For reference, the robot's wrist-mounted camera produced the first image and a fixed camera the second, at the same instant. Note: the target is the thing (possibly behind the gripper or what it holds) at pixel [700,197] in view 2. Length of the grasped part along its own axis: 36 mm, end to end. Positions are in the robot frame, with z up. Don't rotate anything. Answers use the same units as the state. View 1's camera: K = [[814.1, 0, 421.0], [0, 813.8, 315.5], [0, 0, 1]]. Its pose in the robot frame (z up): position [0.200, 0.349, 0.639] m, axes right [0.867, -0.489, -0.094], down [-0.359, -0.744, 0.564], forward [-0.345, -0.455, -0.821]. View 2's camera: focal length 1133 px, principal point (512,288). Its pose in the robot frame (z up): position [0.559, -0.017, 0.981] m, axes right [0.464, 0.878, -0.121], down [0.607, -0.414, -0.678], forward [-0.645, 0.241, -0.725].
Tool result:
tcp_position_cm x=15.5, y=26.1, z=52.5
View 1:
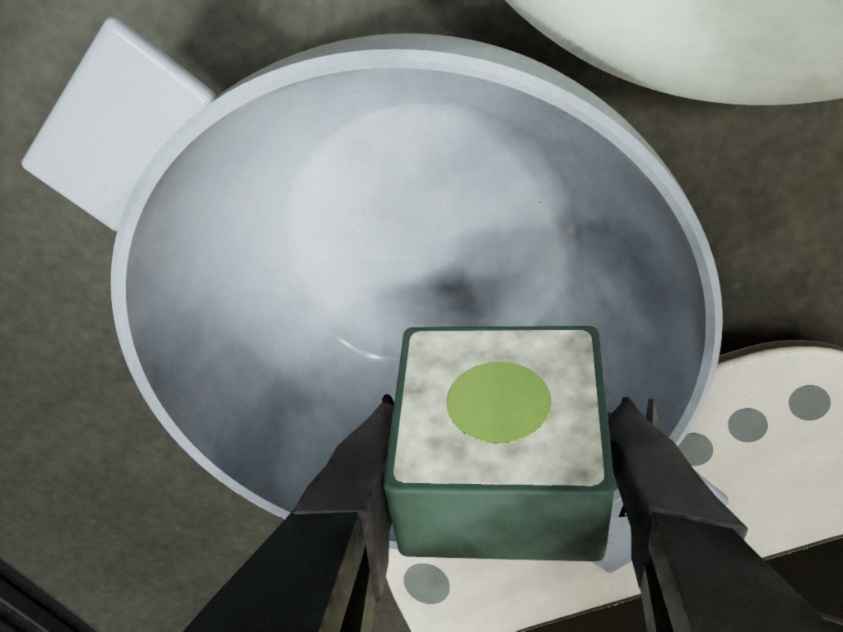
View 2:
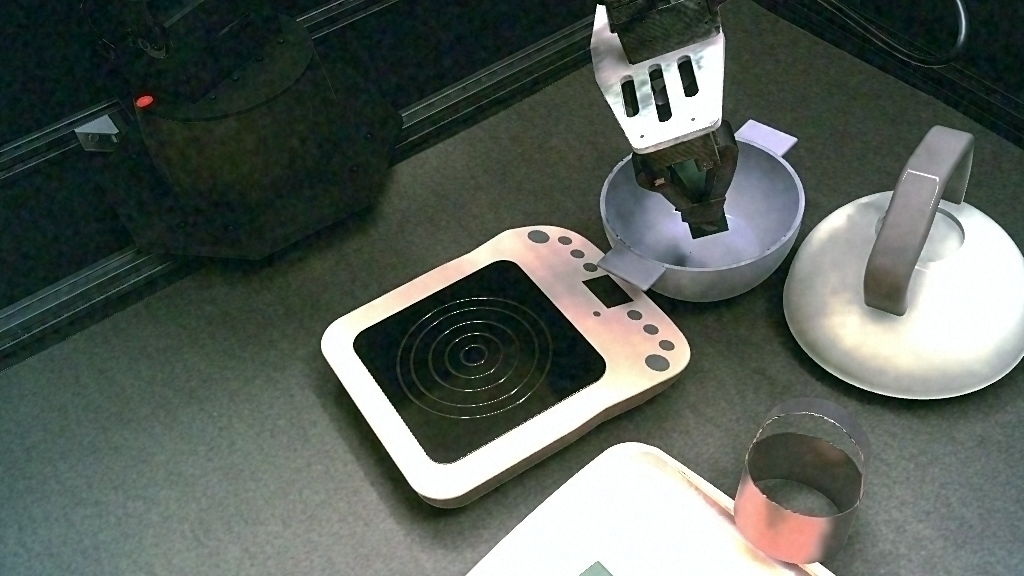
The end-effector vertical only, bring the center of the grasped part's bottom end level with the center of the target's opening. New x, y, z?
x=15.5, y=26.1, z=52.2
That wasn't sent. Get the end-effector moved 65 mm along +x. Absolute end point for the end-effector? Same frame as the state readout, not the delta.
x=22.0, y=26.1, z=52.5
